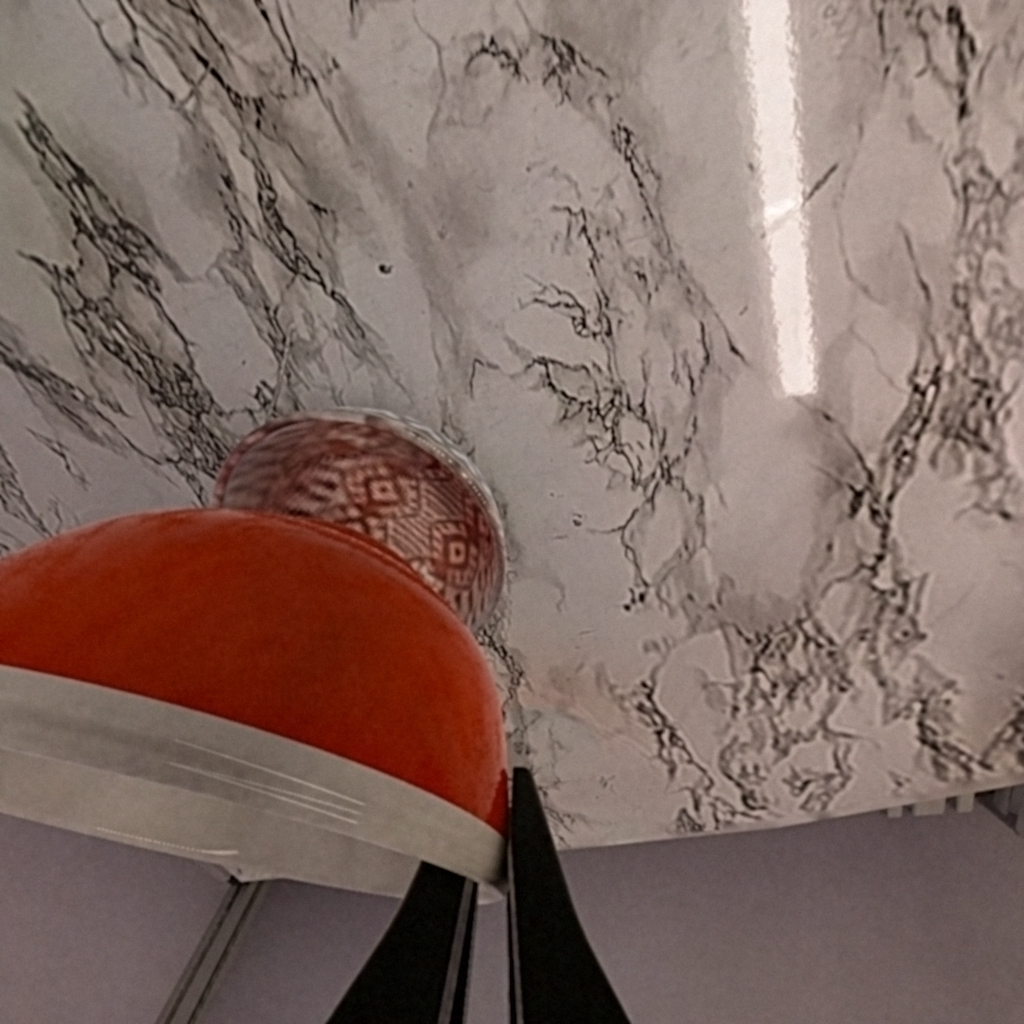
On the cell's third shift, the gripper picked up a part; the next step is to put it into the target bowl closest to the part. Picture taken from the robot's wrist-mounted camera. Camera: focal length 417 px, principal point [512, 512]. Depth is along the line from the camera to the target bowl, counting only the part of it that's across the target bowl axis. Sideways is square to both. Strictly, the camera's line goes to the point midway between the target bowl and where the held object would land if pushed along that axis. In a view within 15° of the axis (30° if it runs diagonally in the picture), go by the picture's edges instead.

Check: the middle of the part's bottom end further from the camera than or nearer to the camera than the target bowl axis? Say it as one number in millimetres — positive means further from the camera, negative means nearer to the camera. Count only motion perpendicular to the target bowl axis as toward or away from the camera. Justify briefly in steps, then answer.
Leading end at [339, 582], target bowl at [358, 559]
Gap along the axis ≈ 40.8 mm
Pushed straight in, it lands at [387, 517]
Its miss has a component of 51.2 px nearer to the camera
Scale that way ≈ 2.07 px/mm
Offset = 51.2 / 2.07 = 24.7 mm
Answer: -24.7
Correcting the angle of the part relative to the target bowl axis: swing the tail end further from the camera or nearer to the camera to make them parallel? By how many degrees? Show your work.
If it were straight, the part would be seen about 45° from end-on
It's seen about 60° from end-on
Its tail end leans 60 - 45 = 15° further from the camera, so its leading end points nearer to the camera
Answer: nearer, 15 deg
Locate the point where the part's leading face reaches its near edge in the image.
[376, 537]
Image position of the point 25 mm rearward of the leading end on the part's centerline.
[295, 662]
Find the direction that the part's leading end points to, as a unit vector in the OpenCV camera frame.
[0.13, -0.68, 0.72]
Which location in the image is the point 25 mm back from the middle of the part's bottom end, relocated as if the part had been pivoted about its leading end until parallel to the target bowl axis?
[291, 645]
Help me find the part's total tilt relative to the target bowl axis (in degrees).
16 deg
